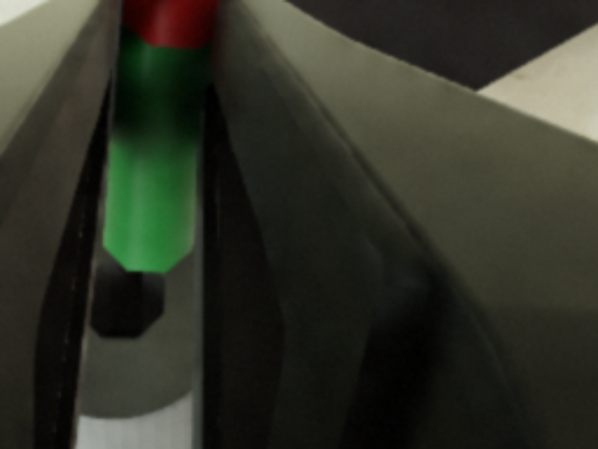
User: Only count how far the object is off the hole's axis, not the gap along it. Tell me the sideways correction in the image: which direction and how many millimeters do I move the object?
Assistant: Left, 4 mm

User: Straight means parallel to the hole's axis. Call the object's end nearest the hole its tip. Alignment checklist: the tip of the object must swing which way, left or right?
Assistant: right

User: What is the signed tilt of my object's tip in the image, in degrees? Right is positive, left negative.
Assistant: -4.6°

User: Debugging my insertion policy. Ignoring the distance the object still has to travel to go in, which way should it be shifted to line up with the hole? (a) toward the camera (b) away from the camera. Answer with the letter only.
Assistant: b
